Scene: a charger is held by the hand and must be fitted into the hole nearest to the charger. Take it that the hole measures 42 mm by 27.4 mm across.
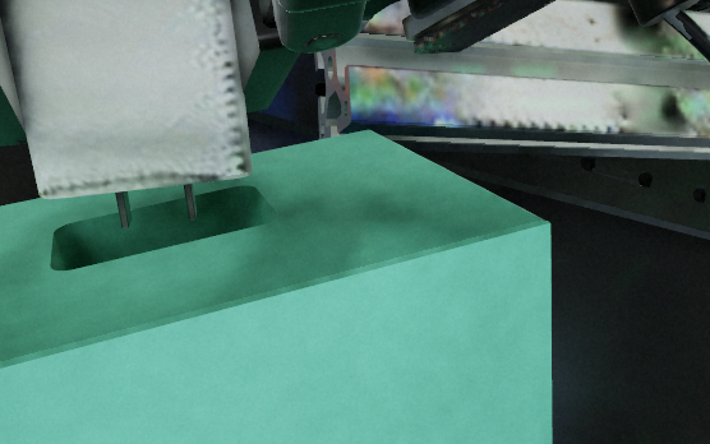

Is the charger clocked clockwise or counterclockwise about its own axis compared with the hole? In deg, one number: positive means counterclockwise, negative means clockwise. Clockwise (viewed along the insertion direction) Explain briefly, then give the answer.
Across its leading end, its midline runs from (123, 224) to (196, 216)
Matched to the hole, that would run from (123, 226) to (196, 214)
So it's rolled about 10° clockwise
So: -10
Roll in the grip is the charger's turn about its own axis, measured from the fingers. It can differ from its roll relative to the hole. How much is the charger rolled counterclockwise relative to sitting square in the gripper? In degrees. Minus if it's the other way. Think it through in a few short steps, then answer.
Across its leading end, its midline runs from (123, 224) to (196, 216)
Square in the fingers, that would run from (123, 226) to (196, 214)
So it's rolled about 10° clockwise
So: -10
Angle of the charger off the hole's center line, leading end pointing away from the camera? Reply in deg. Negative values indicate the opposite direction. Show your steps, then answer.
If it were straight, the charger would be seen about 72° from end-on
It's seen about 75° from end-on
Its back end leans 75 - 72 = 3° away from the camera, so its leading end points toward the camera
So: -3
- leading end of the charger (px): (160, 220)
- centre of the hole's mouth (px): (163, 223)
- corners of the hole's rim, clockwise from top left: (53, 226), (251, 182), (283, 219), (49, 275)
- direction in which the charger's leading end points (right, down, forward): [0.07, 0.94, 0.34]
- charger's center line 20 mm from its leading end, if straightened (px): (136, 119)
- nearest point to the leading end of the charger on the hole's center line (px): (162, 219)
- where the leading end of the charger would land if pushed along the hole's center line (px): (161, 224)
